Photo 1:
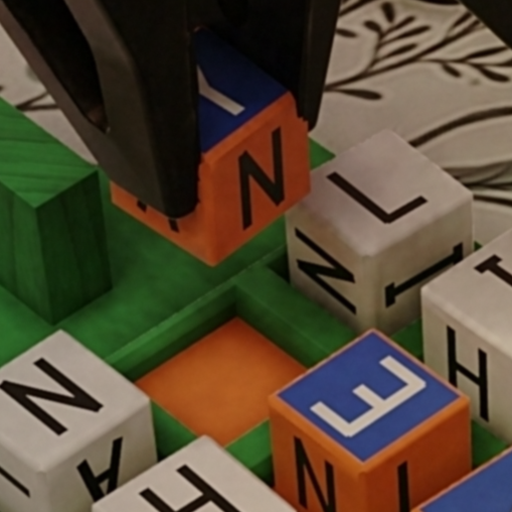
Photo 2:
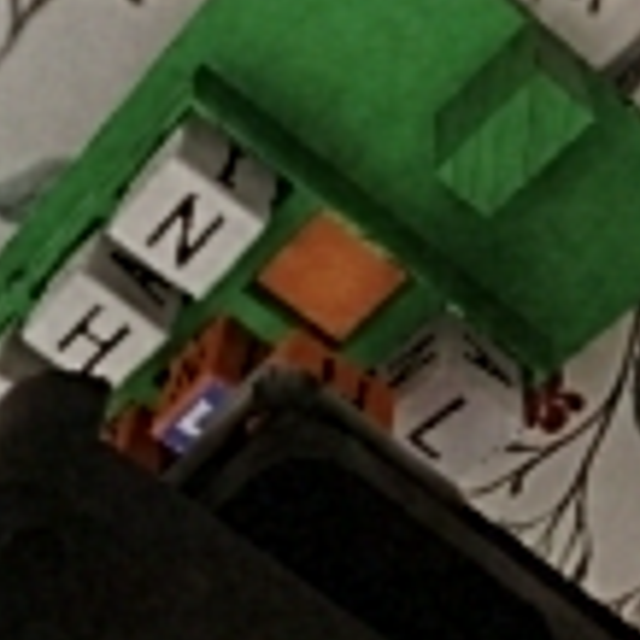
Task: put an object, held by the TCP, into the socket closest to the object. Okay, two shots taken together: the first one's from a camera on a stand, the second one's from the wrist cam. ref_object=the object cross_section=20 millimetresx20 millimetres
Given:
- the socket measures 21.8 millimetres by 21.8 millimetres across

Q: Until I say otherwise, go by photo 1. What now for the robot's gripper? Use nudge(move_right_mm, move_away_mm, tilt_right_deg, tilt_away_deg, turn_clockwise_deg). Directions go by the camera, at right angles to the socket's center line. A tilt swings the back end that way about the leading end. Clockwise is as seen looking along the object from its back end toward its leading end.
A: nudge(-0.2, 0.1, -1, 2, 5)
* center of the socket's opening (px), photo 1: (226, 365)
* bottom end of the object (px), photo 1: (211, 199)
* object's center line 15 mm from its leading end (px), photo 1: (205, 117)
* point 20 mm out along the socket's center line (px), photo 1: (216, 262)
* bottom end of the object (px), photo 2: (312, 395)
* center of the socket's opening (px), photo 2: (329, 287)
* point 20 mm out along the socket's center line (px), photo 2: (319, 351)
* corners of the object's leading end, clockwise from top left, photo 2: (296, 323), (400, 390), (328, 462), (228, 401)
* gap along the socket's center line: 32 mm
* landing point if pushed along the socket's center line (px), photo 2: (329, 288)
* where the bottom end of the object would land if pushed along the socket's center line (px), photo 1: (228, 365)
